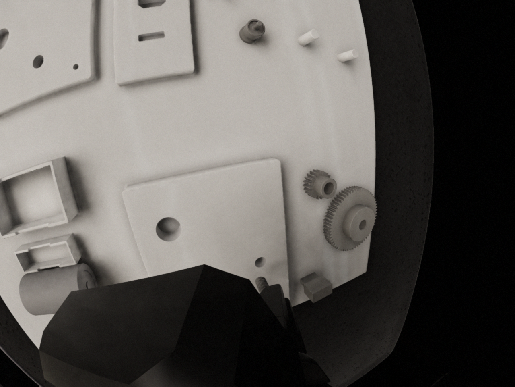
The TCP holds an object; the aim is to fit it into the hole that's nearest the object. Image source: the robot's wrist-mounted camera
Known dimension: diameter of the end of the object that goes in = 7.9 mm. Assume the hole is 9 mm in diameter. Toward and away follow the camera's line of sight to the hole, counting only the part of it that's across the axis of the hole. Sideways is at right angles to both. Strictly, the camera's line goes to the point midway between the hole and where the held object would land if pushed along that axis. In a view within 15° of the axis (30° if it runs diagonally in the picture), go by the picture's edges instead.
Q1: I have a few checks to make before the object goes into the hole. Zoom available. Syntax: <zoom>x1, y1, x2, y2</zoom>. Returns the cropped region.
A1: <zoom>200, 210, 300, 310</zoom>
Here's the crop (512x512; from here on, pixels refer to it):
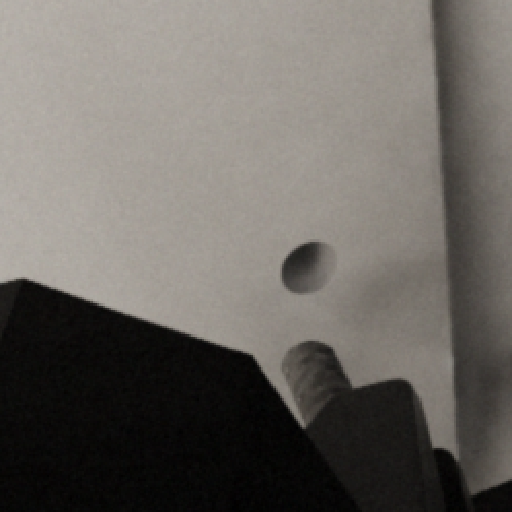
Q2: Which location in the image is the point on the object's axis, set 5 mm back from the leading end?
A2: (318, 382)
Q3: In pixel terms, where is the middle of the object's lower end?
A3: (308, 361)
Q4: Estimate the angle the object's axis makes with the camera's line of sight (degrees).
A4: 42°
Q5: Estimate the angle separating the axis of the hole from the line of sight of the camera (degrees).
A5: 38°
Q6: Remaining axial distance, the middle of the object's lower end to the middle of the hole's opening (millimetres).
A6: 12.6 mm
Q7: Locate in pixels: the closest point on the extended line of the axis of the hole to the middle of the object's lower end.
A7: (343, 312)
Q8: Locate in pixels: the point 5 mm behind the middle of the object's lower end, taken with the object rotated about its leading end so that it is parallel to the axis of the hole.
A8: (321, 380)
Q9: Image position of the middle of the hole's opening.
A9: (310, 268)
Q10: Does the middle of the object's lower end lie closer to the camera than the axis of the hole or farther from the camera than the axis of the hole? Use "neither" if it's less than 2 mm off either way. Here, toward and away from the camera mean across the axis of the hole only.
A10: Farther
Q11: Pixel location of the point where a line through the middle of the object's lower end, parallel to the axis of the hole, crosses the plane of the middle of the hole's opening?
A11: (277, 314)
